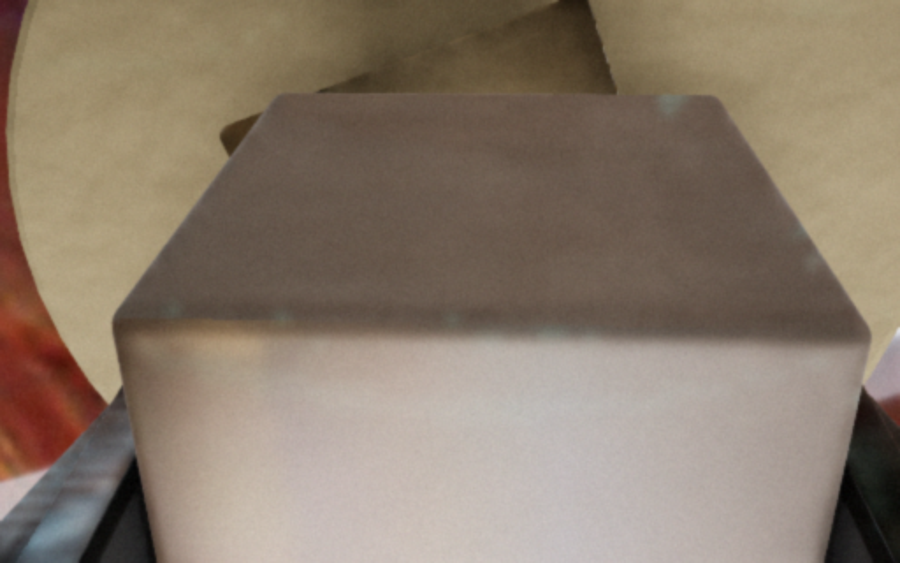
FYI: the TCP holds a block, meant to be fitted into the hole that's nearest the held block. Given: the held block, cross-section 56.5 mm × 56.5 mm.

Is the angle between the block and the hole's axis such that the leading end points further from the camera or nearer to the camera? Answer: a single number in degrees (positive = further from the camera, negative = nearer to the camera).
+1

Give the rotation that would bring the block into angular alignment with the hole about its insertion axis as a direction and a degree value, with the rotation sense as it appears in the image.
anticlockwise 21 deg

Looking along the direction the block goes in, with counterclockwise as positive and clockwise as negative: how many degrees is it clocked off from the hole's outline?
-21°

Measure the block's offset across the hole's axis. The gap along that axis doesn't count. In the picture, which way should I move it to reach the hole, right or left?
left

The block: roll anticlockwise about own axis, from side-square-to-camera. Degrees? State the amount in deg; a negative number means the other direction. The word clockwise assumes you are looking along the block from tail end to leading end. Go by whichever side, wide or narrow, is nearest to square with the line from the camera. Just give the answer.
+1
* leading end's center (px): (492, 289)
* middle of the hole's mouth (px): (463, 234)
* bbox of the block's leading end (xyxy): [273, 89, 722, 458]
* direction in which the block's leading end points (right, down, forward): [0.05, -0.46, 0.89]
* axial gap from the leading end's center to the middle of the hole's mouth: 17.7 mm
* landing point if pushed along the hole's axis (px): (494, 234)
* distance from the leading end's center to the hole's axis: 4.7 mm
